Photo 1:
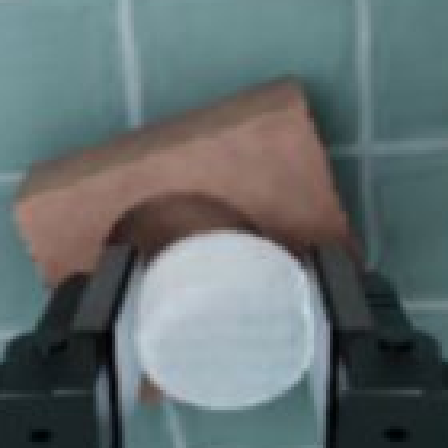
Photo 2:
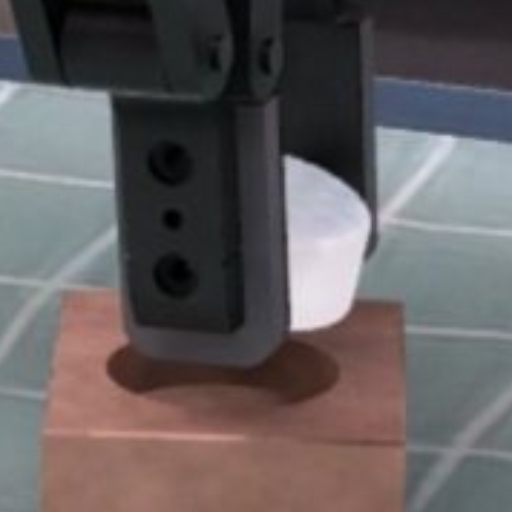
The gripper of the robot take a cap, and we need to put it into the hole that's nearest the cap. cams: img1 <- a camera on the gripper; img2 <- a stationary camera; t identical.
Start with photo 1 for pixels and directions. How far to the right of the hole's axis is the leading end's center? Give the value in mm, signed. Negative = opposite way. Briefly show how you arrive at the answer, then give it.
Leading end at (224, 298), hole at (185, 272)
Gap along the axis ≈ 10.9 mm
Pushed straight in, it lands at (222, 271)
Its miss has a component of 37.7 px right
Scale that way ≈ 5.3 px/mm
Offset = 37.7 / 5.3 = 7.1 mm
Answer: 7.1

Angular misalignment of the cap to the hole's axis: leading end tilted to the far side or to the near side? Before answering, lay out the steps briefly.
Leading end at (224, 298)
10 mm back along its center line: (224, 336)
If it were straight, that would be at (225, 326)
The difference has a component of 11.6 px to the far side
At about 5.11 px/mm, that's 11.6 / 5.11 = 2.3 mm
Its rear end leans asin(2.3 / 10) = 13° that way, so its leading end points to the near side
Answer: Near side

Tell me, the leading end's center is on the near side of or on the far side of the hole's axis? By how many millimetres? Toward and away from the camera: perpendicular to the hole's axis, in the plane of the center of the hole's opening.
0.0 mm
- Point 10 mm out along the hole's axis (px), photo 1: (184, 296)
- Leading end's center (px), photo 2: (244, 279)
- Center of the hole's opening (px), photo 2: (223, 369)
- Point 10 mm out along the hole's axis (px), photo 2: (225, 300)
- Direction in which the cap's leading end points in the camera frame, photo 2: [-0.24, 0.87, 0.44]
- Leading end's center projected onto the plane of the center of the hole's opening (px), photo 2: (242, 353)

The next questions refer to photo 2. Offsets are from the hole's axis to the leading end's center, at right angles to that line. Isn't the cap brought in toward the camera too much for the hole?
No

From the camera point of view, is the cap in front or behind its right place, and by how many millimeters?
Behind, 6.6 mm

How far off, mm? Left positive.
-2.5 mm
